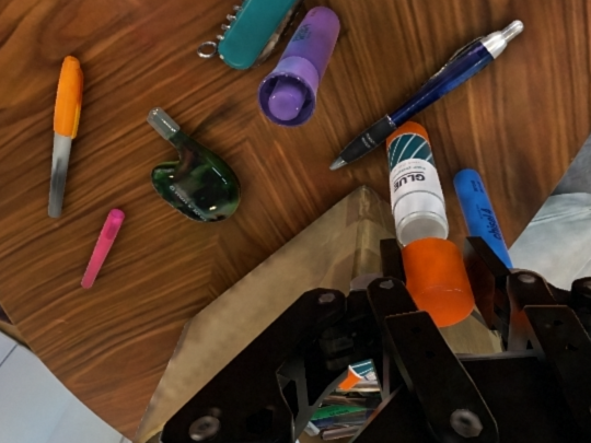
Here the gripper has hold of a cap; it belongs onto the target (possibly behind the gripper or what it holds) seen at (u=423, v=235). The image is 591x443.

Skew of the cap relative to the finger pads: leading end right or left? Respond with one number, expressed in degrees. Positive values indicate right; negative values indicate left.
0.5
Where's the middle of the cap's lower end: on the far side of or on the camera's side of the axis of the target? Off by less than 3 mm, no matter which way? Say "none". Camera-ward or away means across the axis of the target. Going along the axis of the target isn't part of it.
none
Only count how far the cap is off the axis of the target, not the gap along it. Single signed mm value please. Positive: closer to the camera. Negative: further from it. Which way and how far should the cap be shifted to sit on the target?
-2
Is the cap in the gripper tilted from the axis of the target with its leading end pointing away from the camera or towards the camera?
Towards
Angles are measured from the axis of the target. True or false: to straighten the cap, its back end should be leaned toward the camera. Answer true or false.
true
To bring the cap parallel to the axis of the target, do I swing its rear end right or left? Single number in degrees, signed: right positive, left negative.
-1.4
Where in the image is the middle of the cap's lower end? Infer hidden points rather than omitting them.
(428, 259)
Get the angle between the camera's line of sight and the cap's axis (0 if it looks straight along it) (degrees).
50.2
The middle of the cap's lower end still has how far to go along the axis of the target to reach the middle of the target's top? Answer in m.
0.017 m
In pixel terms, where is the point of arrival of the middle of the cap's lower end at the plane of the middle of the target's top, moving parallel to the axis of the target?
(424, 233)
